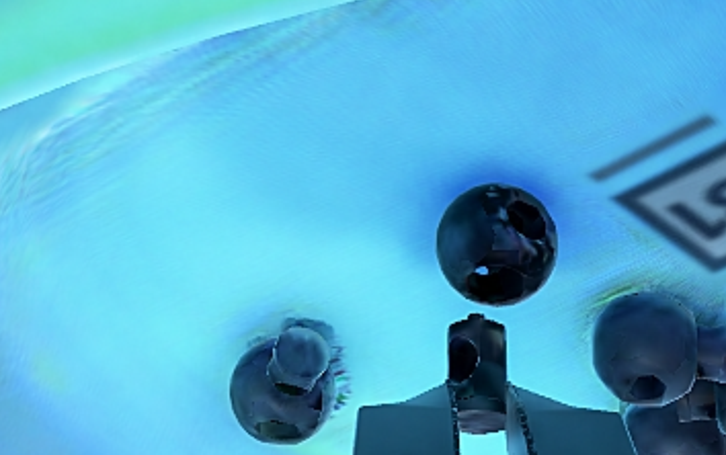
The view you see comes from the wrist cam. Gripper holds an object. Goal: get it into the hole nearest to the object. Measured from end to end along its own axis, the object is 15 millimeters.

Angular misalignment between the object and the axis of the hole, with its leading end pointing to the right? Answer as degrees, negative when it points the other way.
-2

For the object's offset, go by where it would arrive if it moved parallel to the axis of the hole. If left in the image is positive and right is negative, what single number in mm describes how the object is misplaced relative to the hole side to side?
+2.7 mm

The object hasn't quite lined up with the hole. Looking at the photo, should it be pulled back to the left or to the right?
It should be pulled back to the right.

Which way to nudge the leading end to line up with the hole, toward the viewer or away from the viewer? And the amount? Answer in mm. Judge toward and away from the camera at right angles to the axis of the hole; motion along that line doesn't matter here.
away, 3.1 mm

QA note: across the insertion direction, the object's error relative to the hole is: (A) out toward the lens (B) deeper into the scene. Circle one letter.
A

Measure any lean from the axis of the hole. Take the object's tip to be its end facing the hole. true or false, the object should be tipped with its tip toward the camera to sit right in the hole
false

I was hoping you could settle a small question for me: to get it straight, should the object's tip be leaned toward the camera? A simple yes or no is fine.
No
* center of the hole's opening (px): (495, 284)
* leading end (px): (476, 316)
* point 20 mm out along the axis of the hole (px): (494, 407)
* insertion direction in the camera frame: [0.07, -0.71, 0.70]
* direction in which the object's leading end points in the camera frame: [0.03, -0.81, 0.58]
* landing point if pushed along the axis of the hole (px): (477, 271)
